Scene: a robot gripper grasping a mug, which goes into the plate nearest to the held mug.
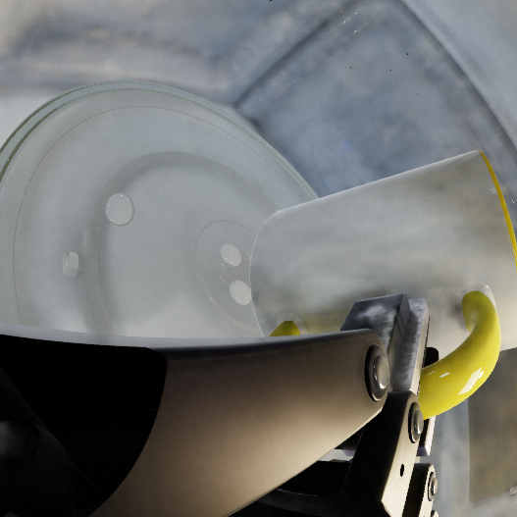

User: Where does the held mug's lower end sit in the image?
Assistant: (301, 289)

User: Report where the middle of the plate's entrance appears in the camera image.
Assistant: (257, 266)

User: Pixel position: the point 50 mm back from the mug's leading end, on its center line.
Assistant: (399, 271)

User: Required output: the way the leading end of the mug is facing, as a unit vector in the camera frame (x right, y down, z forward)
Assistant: [-0.86, 0.26, 0.43]

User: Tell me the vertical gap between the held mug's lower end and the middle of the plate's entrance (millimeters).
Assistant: 17.1 mm

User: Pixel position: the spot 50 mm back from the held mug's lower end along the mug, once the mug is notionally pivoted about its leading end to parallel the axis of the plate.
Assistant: (386, 239)

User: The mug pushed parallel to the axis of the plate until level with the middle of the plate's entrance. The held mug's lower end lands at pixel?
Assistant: (277, 303)

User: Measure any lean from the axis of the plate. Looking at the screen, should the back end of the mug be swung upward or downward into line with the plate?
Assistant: upward

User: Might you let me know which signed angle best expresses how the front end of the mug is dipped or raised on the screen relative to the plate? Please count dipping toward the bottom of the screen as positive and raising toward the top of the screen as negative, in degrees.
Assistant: -18°

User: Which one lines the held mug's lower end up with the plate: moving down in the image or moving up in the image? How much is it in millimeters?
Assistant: Up, 22.1 mm

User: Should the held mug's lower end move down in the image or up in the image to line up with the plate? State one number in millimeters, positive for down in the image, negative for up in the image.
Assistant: -22.1
